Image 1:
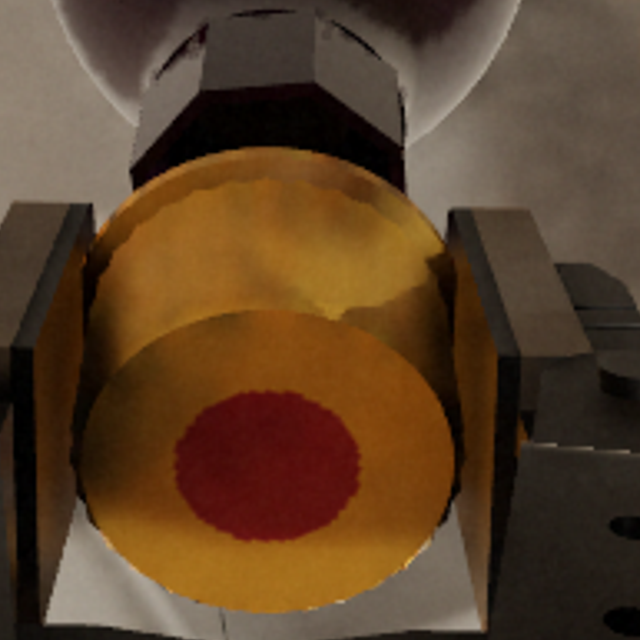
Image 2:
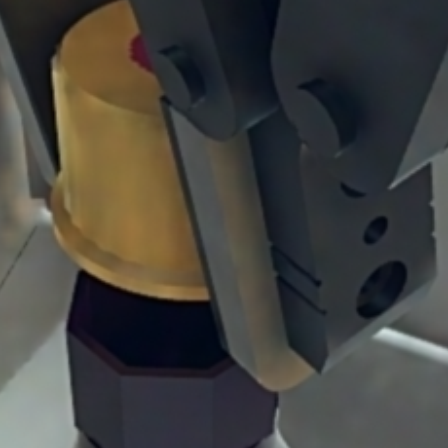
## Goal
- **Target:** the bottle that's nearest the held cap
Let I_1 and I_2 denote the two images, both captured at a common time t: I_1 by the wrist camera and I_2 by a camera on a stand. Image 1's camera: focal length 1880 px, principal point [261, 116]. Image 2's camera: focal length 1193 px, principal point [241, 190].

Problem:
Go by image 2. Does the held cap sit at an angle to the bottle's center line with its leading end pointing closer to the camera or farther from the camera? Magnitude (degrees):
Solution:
2° closer

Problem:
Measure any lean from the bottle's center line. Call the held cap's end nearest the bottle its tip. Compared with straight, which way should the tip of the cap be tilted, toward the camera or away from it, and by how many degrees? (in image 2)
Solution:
Away from the camera, 2°

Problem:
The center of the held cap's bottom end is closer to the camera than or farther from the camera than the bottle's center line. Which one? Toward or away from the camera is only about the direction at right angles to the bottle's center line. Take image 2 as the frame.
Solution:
farther

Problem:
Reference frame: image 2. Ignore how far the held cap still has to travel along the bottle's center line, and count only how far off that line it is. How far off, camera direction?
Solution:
2 mm too far from the camera.
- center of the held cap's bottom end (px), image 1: [268, 320]
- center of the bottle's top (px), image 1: [271, 208]
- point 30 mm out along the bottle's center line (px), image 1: [261, 403]
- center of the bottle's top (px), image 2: [174, 302]
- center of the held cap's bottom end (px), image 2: [199, 204]
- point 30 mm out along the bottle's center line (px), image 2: [169, 83]
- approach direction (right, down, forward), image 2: [-0.02, 0.80, 0.60]
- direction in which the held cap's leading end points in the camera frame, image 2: [-0.01, 0.82, 0.57]
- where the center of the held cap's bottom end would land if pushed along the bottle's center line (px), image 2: [199, 290]
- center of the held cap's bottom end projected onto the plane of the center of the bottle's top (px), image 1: [272, 244]
